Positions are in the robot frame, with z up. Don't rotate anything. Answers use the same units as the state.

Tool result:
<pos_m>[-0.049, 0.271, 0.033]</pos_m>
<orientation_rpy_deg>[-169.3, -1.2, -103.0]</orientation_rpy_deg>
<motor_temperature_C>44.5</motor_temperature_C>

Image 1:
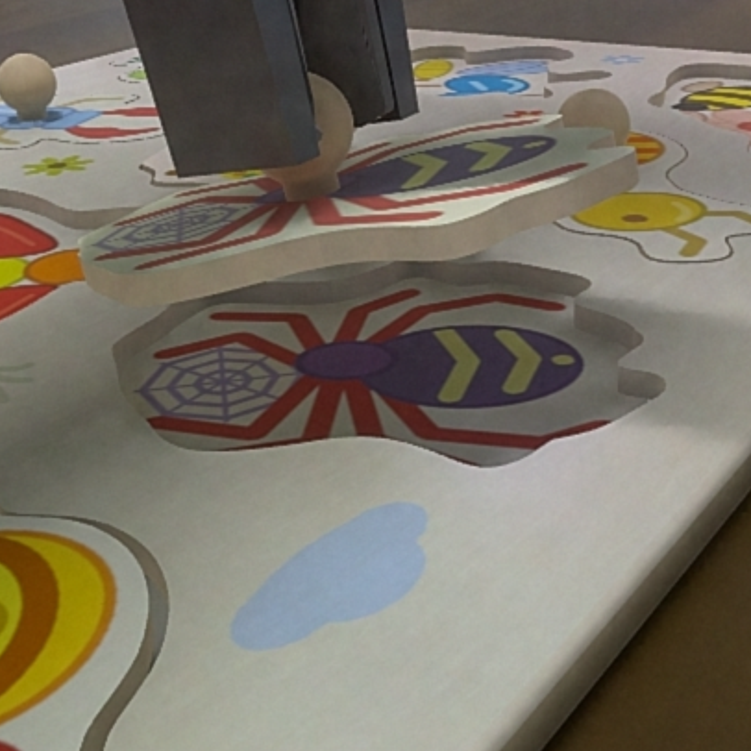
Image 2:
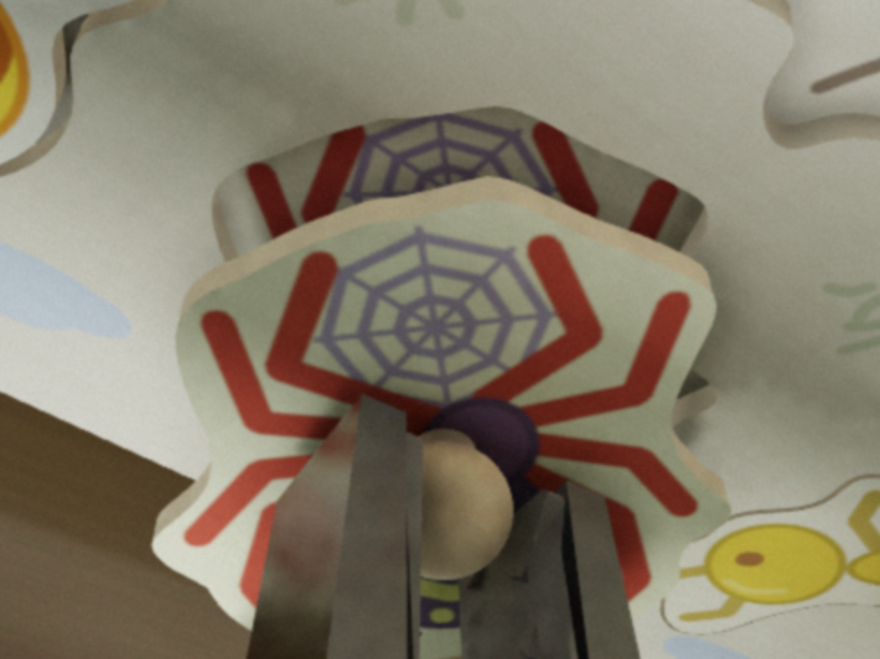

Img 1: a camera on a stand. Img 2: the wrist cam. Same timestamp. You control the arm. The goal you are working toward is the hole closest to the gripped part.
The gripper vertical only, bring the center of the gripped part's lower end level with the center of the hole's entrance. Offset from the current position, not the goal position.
[0.000, 0.000, -0.017]
